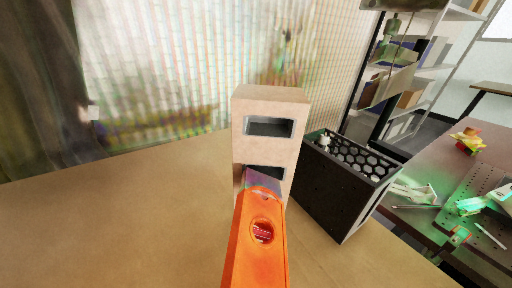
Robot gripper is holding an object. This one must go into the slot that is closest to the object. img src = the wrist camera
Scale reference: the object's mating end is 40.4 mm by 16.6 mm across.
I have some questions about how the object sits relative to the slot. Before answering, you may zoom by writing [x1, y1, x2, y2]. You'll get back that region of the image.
[160, 108, 340, 288]
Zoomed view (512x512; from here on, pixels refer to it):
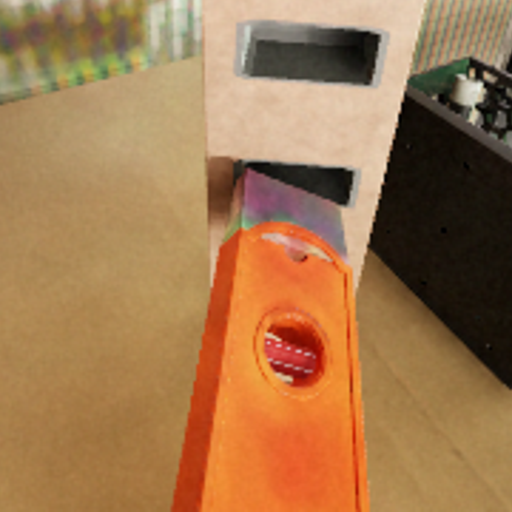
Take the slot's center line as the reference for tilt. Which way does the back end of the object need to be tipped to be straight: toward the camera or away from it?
The back end needs to be tipped toward the camera.
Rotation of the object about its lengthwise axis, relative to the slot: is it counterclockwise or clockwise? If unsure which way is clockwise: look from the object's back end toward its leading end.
Clockwise
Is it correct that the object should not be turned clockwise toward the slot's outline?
Yes
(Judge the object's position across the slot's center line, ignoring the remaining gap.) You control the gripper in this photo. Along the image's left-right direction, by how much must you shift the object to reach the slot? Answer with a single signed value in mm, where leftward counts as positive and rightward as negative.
-2.3 mm
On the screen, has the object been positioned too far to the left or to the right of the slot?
It has been positioned too far to the left.
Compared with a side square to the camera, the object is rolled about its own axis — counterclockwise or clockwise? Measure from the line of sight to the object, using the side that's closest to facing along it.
Clockwise
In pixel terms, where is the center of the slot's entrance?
(295, 183)
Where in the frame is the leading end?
(289, 190)
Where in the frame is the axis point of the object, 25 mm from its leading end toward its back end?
(286, 246)
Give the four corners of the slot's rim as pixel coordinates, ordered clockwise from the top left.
(240, 159), (355, 169), (348, 206), (239, 197)
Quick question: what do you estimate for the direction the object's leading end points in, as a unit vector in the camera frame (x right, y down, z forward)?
[0.07, -0.62, 0.78]
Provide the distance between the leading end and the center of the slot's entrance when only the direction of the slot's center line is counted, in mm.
5.5
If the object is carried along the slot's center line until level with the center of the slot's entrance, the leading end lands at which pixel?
(289, 180)
